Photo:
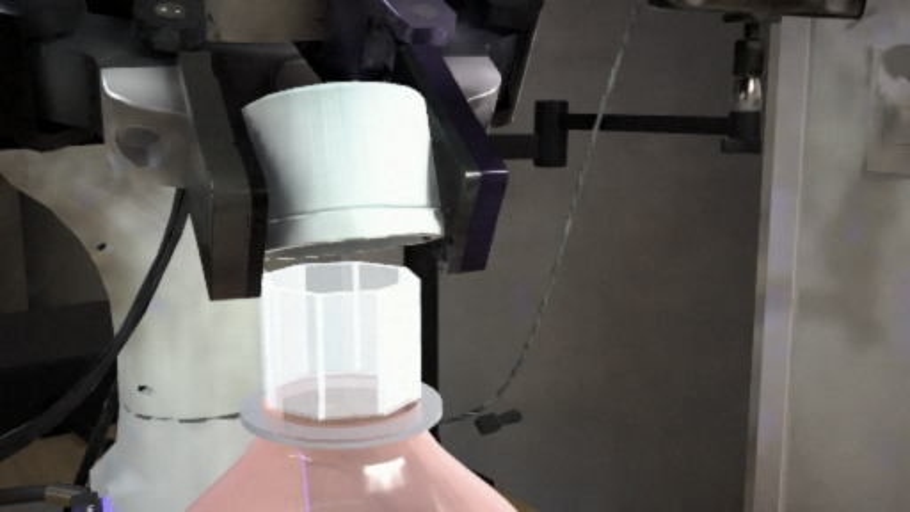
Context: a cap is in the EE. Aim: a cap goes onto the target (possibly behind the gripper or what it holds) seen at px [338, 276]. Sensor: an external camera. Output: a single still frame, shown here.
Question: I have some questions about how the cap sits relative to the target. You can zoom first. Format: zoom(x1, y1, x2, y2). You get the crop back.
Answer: zoom(220, 70, 540, 390)
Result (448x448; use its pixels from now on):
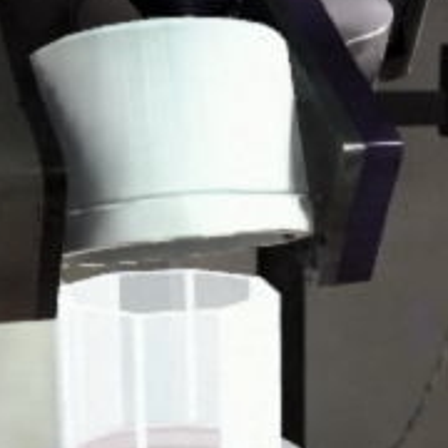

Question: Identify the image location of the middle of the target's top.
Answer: [164, 290]

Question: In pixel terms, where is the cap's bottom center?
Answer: [176, 251]

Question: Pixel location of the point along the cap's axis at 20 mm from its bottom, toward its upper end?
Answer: [156, 79]

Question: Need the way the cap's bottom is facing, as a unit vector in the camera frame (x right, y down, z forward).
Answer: [0.12, 0.99, -0.07]

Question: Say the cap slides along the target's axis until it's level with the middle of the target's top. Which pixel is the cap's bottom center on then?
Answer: [177, 293]

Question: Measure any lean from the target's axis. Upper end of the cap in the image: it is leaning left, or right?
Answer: left

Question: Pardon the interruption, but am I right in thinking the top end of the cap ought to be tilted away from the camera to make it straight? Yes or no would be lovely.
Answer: No

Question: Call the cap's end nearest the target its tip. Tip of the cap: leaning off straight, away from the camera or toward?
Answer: Toward

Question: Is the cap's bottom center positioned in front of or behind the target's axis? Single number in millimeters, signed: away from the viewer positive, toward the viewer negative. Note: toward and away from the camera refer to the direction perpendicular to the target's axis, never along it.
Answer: -2.4

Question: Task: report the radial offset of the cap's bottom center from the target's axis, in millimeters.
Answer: 2.8 mm
